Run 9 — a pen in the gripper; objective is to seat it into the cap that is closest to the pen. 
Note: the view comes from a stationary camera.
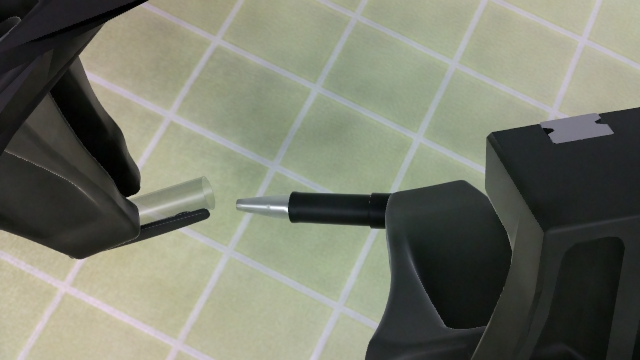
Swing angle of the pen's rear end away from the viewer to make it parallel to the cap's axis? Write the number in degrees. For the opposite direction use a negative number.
7
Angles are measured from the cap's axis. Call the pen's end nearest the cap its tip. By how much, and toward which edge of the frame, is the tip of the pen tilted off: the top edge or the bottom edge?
18° toward the top edge
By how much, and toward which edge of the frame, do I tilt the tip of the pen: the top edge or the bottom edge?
18° toward the bottom edge
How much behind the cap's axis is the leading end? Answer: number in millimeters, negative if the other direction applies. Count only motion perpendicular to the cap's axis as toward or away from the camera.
-3
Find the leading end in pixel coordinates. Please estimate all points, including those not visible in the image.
(237, 204)
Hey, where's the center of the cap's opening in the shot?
(208, 192)
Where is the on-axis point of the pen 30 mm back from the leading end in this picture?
(346, 209)
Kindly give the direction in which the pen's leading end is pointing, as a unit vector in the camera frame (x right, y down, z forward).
[-0.97, -0.03, 0.23]
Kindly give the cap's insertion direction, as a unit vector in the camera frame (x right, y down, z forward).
[-0.95, 0.28, 0.13]
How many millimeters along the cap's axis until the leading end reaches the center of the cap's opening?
8 mm
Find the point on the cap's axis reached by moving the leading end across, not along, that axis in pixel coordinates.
(234, 185)
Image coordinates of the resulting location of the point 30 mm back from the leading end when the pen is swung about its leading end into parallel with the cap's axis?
(343, 173)
